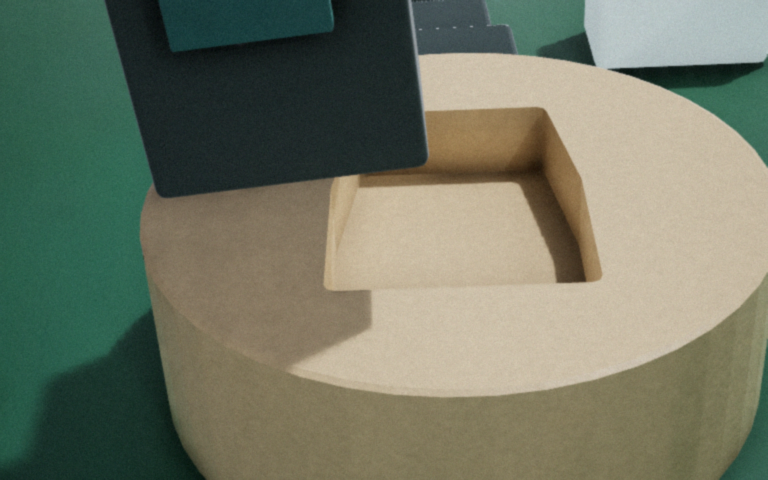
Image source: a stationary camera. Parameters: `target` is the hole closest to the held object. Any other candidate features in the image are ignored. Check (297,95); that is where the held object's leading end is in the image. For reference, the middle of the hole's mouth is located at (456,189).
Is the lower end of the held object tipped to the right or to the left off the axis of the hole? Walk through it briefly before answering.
Lower end at (297,95)
10 mm back along its center line: (288,47)
If it were straight, that would be at (292,46)
The difference has a component of 4.5 px to the left
At about 5.56 px/mm, that's 4.5 / 5.56 = 0.8 mm
Its top leans asin(0.8 / 10) = 5° that way, so its lower end points to the right
=> right
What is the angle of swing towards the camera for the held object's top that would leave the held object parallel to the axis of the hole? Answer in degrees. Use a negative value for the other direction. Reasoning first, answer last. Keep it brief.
Lower end at (297,95)
10 mm back along its center line: (288,47)
If it were straight, that would be at (292,46)
The difference has a component of 0.6 px nearer to the camera
At about 2.41 px/mm, that's 0.6 / 2.41 = 0.2 mm
Its top leans asin(0.2 / 10) = 1° that way, so its lower end points further from the camera
=> -1
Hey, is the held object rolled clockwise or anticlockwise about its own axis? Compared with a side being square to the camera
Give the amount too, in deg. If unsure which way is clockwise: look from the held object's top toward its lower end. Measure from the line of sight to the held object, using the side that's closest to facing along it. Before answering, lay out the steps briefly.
Across its lower end, its midline runs from (174,111) to (421,79)
Square to the camera, that would run from (173,118) to (419,73)
So it's rolled about 7° clockwise
=> clockwise, 7°
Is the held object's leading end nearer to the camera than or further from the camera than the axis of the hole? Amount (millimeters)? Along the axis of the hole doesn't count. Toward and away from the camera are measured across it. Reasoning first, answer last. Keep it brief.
Lower end at (297,95), hole at (456,189)
Gap along the axis ≈ 24.8 mm
Pushed straight in, it lands at (307,209)
Its miss has a component of 11.6 px nearer to the camera
Scale that way ≈ 2.7 px/mm
Offset = 11.6 / 2.7 = 4.3 mm
=> nearer, 4.3 mm
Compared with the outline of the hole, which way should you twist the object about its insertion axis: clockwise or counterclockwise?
Twist it clockwise.
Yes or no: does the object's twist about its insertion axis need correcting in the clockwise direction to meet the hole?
Yes
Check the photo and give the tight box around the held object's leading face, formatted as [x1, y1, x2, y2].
[160, 13, 427, 201]
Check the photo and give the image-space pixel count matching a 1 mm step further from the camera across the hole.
2.7
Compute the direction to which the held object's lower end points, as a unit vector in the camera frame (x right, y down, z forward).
[0.13, 0.81, 0.57]
